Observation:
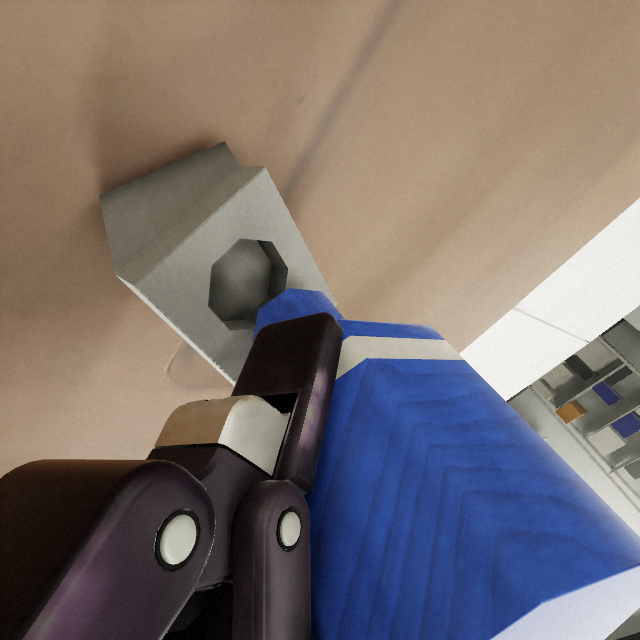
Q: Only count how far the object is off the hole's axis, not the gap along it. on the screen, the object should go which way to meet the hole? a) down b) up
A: b

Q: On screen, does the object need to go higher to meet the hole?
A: Yes

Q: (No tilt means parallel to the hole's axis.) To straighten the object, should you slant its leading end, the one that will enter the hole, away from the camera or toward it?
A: toward

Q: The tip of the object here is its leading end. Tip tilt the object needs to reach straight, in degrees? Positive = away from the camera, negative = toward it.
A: -18°

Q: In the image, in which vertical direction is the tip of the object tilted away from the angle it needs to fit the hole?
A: Up

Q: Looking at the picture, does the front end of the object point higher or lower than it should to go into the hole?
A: higher

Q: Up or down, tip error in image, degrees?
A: Up 19°

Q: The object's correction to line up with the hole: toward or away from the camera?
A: Toward

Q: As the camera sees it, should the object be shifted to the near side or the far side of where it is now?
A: the near side
